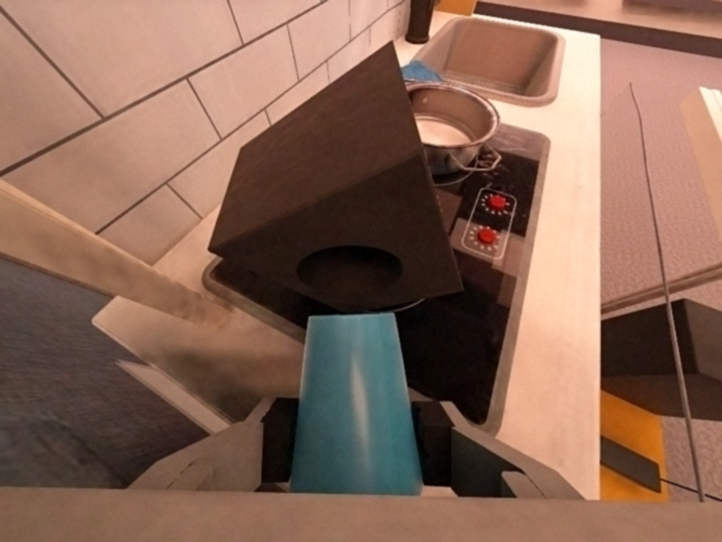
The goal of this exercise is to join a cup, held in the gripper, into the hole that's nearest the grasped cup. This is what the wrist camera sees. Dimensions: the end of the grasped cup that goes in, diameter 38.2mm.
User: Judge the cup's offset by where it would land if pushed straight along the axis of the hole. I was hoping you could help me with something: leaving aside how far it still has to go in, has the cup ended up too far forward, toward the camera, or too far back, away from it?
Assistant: back
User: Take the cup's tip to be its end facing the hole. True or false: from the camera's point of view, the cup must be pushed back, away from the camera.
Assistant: False
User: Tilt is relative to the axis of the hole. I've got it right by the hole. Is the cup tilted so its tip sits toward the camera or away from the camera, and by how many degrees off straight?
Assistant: Tip toward the camera, 17°
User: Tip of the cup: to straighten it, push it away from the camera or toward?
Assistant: Away
